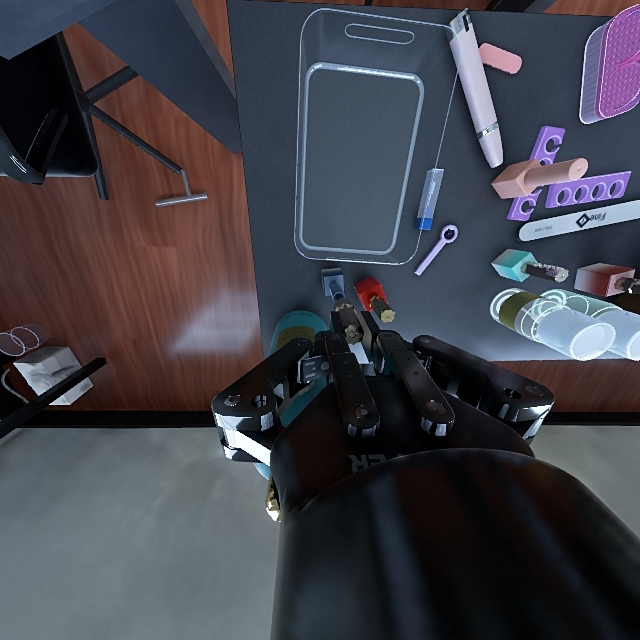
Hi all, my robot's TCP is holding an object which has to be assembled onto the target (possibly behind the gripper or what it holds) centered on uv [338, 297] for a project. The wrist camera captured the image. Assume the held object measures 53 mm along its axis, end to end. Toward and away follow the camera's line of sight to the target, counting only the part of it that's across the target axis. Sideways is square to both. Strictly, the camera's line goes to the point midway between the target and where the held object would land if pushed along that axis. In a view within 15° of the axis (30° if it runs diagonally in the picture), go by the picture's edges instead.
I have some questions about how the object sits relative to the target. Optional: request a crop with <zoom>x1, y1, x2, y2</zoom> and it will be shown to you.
<zoom>290, 270, 390, 370</zoom>
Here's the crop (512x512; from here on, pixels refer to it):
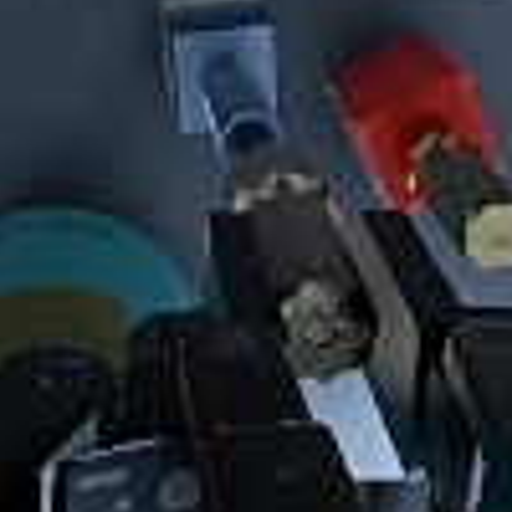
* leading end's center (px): (269, 187)
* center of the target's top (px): (250, 143)
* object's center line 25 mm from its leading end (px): (291, 247)
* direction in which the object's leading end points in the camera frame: [-0.05, -0.42, 0.90]
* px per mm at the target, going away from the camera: 4.7
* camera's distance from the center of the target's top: 24.3 cm
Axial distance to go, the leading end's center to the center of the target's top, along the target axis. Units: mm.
Unclear at this size: roughly 27 to 52 mm. A closer look would help.
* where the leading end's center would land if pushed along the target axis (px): (246, 127)
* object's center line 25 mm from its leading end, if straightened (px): (290, 243)
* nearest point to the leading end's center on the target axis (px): (273, 204)
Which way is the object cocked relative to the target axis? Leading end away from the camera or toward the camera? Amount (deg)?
2 degrees toward
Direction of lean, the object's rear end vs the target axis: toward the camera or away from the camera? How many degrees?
2 degrees away
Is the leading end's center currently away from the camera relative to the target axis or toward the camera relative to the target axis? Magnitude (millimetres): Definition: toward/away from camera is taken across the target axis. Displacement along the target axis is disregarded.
3.4 mm toward
